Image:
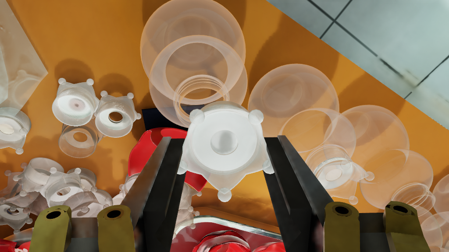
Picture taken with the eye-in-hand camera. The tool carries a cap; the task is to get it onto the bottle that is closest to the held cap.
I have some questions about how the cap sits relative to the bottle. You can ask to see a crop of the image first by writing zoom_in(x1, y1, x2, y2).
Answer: zoom_in(100, 40, 300, 240)
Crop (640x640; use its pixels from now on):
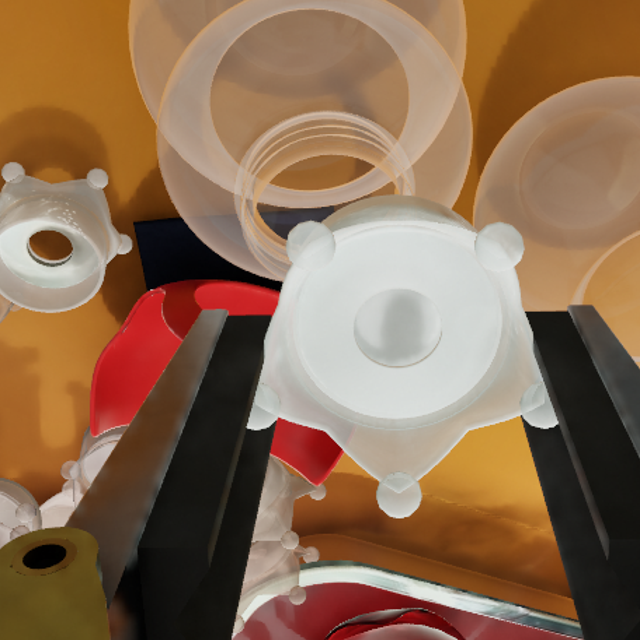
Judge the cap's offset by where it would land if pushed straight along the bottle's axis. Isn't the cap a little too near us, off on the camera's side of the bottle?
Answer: Yes
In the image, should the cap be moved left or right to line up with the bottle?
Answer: Left
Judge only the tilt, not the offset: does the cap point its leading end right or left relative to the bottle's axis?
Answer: Right
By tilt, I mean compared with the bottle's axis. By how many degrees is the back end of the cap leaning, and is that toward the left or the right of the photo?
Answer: 3°, toward the left.
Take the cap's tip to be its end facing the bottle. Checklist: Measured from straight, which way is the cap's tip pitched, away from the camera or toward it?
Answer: The tip is pitched 15° away from the camera.
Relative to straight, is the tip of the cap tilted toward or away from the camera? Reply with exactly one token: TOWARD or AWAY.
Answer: AWAY
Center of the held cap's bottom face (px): (394, 296)
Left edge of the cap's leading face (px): (290, 314)
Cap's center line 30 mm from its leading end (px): (402, 367)
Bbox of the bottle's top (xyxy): [244, 147, 416, 292]
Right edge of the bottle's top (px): (416, 206)
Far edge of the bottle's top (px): (346, 292)
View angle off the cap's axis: 22 degrees
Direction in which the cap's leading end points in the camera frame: [-0.05, -0.35, 0.94]
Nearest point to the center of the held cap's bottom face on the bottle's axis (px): (348, 322)
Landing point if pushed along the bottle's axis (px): (371, 199)
